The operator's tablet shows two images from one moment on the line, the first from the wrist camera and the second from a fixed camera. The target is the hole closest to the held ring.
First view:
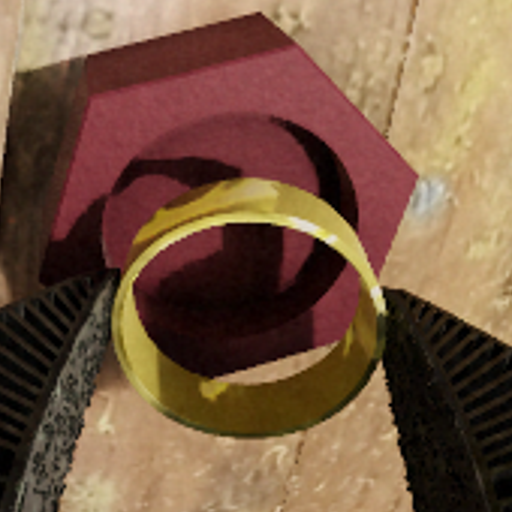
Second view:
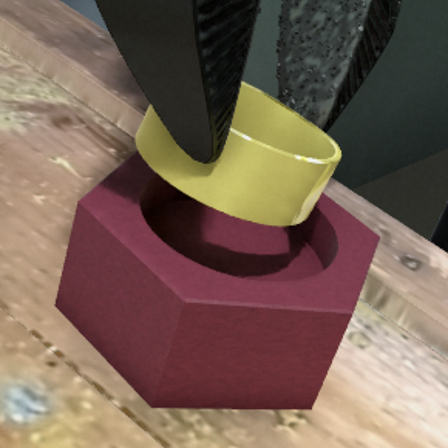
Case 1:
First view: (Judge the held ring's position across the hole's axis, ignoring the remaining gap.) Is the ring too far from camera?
Yes
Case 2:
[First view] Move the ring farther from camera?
No
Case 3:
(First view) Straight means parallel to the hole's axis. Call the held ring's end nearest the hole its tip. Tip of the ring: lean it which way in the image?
Left
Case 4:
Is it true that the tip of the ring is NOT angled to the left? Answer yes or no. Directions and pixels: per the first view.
yes
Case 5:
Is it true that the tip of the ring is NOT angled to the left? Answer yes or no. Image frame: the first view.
yes
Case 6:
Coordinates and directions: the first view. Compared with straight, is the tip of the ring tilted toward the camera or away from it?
The tip is tilted 8.7° away from the camera.
